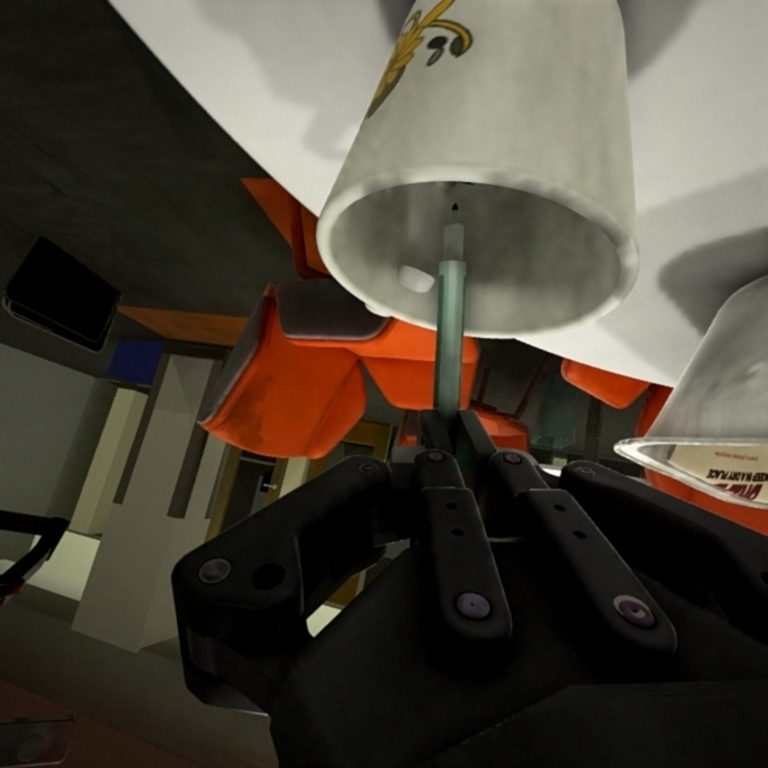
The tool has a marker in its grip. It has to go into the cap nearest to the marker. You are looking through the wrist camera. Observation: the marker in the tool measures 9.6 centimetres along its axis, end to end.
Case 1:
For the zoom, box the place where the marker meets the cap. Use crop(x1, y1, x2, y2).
crop(370, 170, 500, 300)
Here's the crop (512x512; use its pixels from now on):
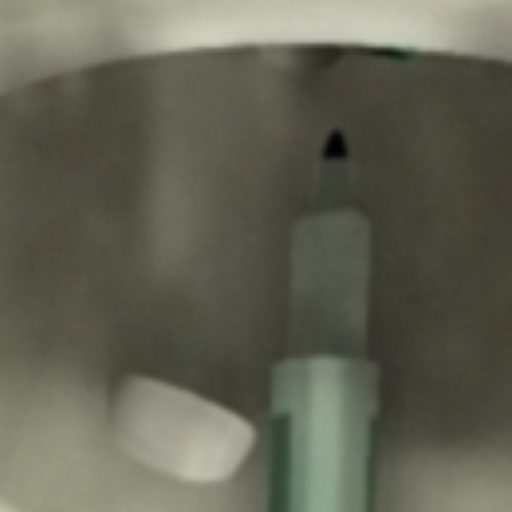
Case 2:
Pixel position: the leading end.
(336, 130)
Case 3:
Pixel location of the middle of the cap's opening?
(360, 44)
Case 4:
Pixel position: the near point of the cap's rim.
(362, 39)
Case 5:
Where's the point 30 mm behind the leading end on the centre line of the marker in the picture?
(322, 460)
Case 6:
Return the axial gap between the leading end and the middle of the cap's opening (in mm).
7 mm
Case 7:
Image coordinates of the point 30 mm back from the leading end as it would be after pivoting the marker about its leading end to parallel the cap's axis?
(249, 452)
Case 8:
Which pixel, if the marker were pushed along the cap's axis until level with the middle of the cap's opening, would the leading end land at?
(358, 48)
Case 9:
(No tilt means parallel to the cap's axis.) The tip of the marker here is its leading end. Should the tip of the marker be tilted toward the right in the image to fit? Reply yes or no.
yes
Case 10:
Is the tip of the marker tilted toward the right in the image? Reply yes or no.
no
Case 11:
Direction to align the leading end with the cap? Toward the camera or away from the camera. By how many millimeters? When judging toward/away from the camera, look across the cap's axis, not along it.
Hard to tell from this view: probably between 12 mm toward and 0 mm. I'd look again from closer, or from another side.
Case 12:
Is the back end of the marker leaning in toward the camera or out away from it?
toward
